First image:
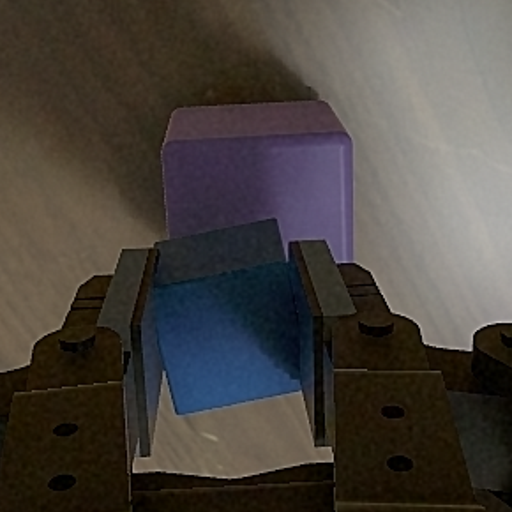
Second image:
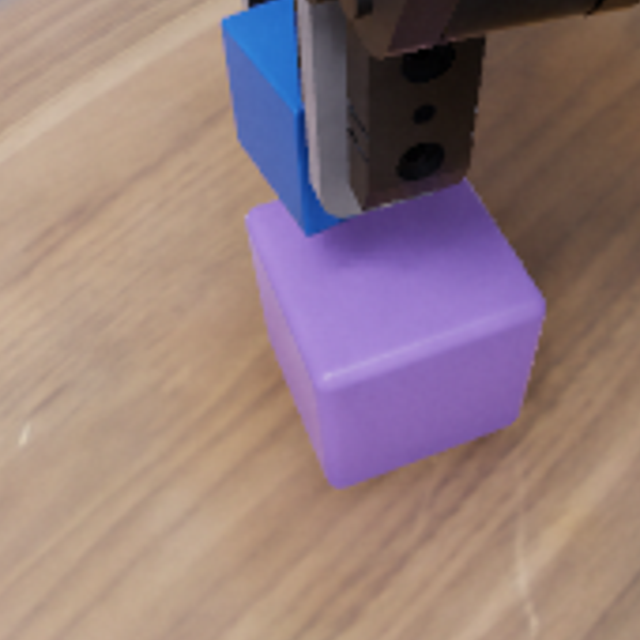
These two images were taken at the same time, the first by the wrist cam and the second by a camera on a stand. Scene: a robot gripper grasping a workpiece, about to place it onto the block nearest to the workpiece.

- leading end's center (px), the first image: (227, 286)
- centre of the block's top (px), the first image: (261, 230)
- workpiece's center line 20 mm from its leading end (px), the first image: (229, 329)
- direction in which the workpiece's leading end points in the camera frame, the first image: [-0.04, -0.28, 0.96]
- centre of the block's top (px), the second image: (390, 251)
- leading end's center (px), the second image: (340, 158)
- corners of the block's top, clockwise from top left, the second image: (243, 206), (447, 145), (550, 303), (318, 384)
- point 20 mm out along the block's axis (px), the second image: (390, 168)
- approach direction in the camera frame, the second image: [-0.01, 0.55, 0.83]
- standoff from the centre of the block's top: 17.2 mm
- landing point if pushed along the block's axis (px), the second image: (344, 229)
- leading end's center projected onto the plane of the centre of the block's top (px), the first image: (227, 255)
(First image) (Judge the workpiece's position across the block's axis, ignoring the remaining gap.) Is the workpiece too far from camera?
Yes
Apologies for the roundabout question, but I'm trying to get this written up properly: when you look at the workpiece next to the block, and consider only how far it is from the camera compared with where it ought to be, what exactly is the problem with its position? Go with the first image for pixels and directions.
It's too far from the camera
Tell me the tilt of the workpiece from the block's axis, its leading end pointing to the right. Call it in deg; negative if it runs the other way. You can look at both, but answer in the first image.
-1
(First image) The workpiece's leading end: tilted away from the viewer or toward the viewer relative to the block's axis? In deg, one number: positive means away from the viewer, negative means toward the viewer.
1
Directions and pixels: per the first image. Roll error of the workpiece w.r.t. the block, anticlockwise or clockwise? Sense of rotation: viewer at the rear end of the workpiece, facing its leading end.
anticlockwise
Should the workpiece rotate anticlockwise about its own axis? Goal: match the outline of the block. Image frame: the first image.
no
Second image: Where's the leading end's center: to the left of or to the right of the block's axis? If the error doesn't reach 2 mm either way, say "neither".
left
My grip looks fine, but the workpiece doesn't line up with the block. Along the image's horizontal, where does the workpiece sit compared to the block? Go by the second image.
To the left of it.
